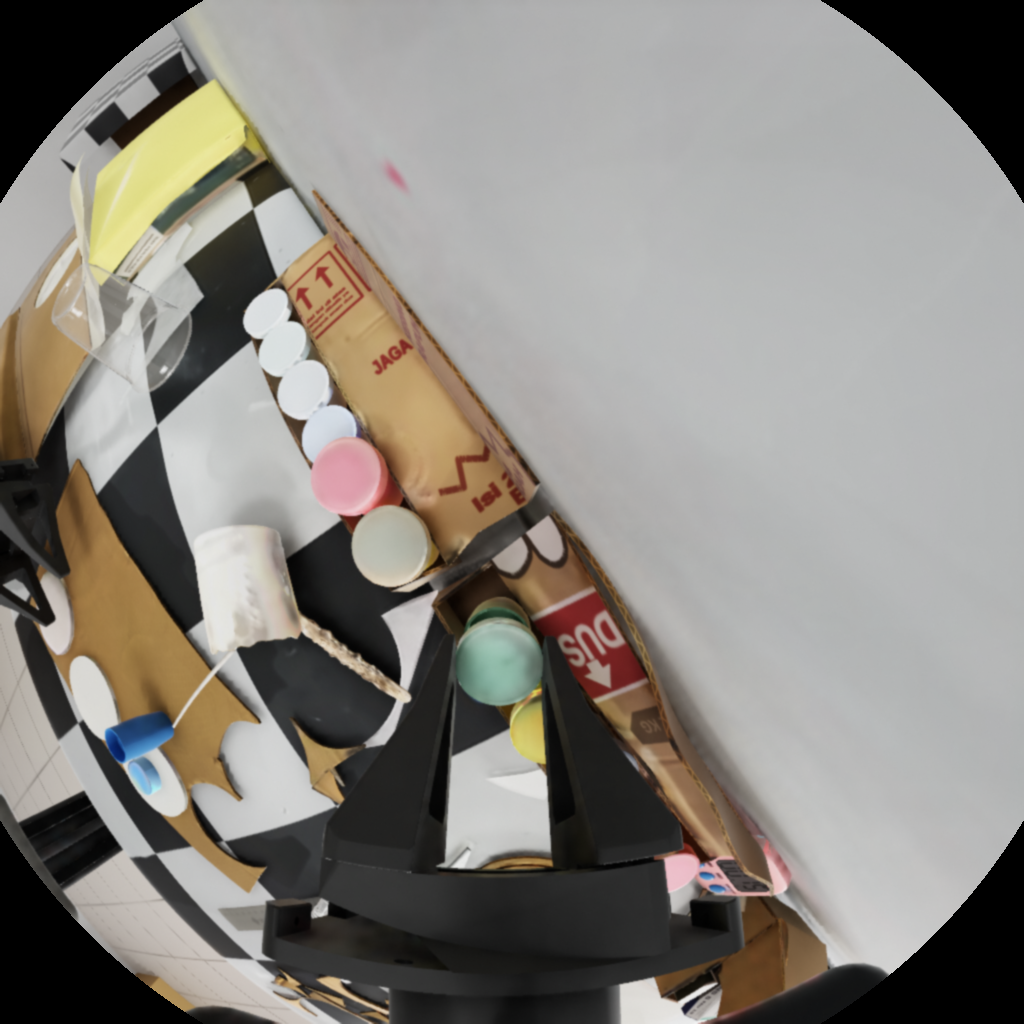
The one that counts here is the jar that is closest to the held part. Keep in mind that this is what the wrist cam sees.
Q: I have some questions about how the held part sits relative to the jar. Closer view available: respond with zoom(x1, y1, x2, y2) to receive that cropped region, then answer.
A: zoom(430, 600, 590, 760)
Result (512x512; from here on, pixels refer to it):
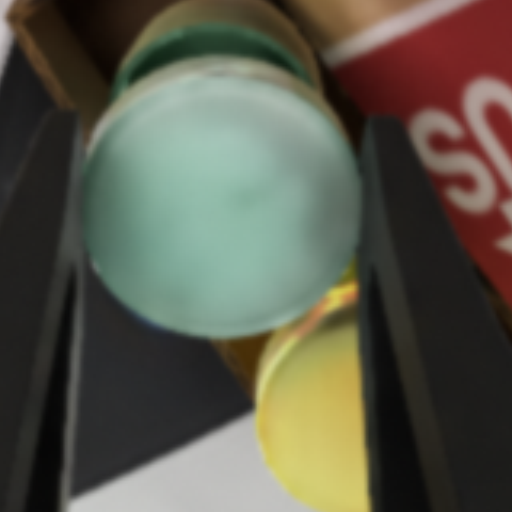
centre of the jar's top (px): (214, 130)
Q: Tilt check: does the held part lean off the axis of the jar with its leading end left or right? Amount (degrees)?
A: 3° left
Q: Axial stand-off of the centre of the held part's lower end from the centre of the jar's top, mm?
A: Can't tell exactly when looking along the axis: roughly 0 to 14 mm. A side view would settle it.
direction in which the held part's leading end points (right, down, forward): [-0.06, 0.02, 1.00]
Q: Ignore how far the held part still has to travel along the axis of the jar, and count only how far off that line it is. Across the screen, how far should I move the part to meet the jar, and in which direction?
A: 0.8 mm to the left
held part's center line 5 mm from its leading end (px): (221, 200)
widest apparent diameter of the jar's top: 220 px
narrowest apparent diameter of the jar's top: 209 px
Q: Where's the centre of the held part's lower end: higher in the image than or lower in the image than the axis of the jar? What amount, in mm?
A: 5.5 mm lower
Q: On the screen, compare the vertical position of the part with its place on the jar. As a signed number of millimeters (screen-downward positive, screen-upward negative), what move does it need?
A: -5.5 mm
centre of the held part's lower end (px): (220, 185)
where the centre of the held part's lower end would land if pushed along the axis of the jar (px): (221, 175)
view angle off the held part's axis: 19°
